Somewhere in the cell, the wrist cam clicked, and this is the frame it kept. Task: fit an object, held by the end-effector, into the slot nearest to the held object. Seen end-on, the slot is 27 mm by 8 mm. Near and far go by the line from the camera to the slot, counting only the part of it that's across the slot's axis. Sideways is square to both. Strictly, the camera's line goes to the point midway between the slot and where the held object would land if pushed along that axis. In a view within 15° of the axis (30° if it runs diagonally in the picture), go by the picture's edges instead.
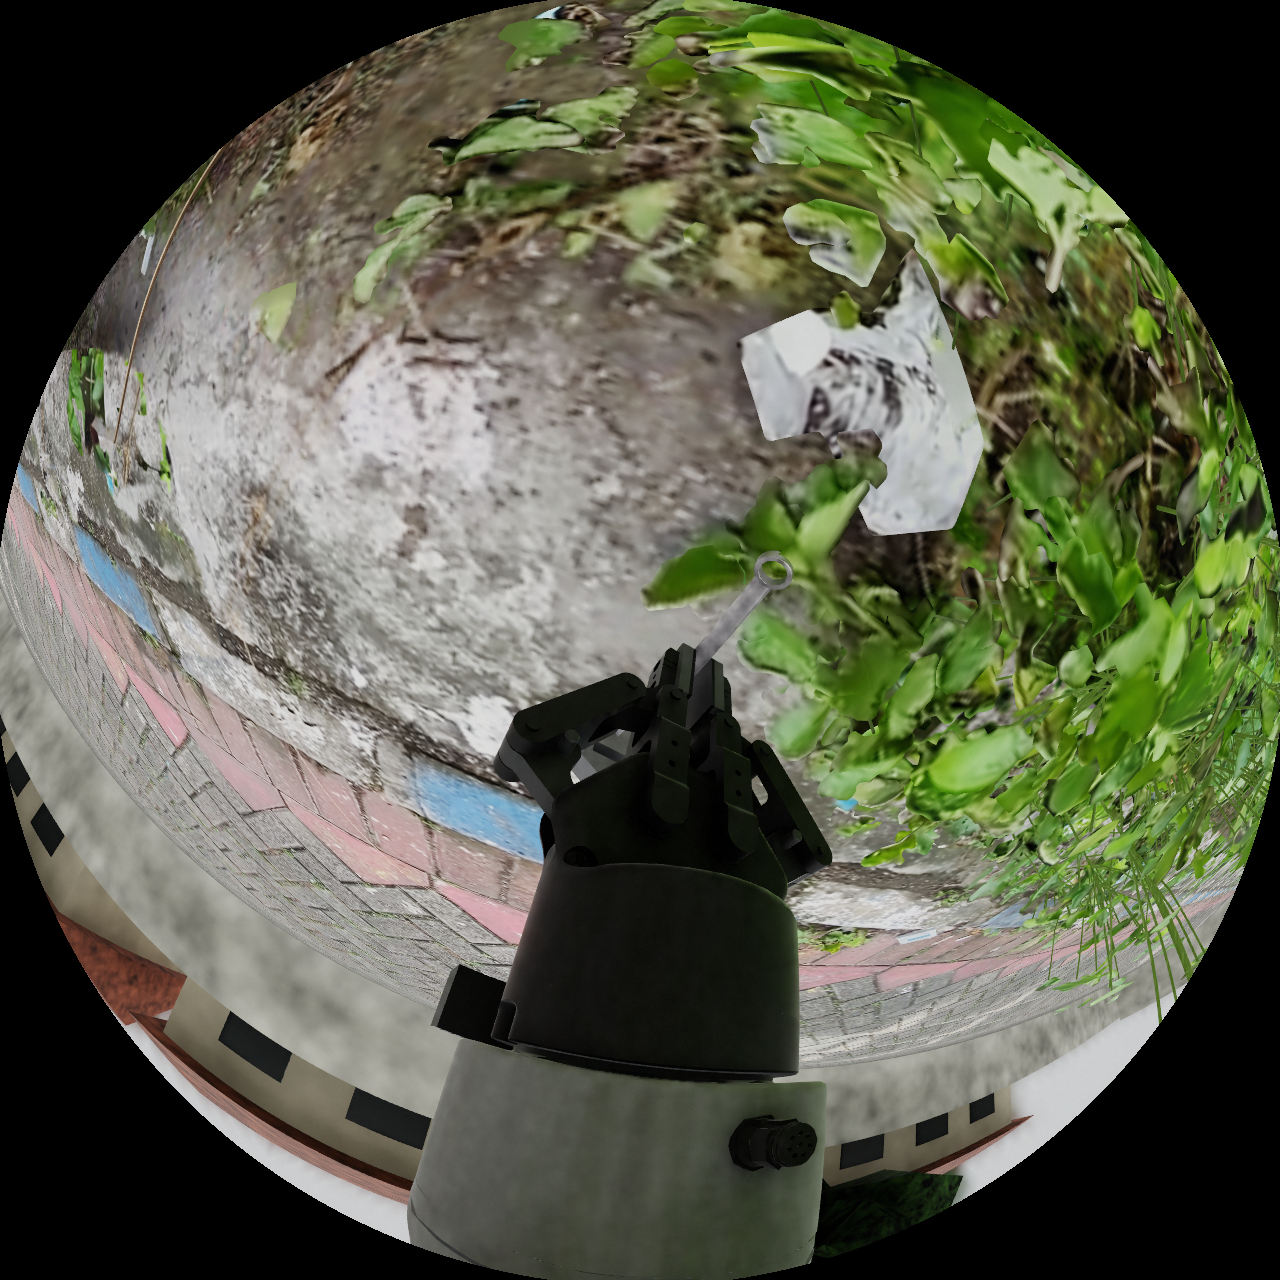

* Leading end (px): [626, 740]
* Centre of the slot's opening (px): [613, 754]
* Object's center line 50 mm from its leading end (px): [667, 694]
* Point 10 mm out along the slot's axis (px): [620, 746]
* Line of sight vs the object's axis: 40°
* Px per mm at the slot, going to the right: 1.6
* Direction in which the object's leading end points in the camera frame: [-0.45, 0.64, 0.63]
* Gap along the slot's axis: 15 mm
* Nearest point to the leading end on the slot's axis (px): [624, 742]
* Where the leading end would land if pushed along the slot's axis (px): [614, 752]
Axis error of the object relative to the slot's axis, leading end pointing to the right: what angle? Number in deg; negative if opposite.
0
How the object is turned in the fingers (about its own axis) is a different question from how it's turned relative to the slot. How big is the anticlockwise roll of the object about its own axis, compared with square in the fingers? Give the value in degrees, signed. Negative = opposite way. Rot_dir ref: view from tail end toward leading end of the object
-10
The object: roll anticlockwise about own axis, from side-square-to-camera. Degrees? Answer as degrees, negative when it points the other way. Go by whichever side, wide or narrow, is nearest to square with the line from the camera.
+10
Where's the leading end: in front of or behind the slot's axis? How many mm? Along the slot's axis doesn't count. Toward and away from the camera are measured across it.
Behind, 2 mm
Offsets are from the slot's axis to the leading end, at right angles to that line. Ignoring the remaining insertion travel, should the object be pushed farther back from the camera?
No.
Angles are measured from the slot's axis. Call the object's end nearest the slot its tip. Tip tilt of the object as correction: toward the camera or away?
As correction, the tip should be tilted 5° toward the camera.
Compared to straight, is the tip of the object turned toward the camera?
No
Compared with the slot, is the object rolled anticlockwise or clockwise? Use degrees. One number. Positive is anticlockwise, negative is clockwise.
-11
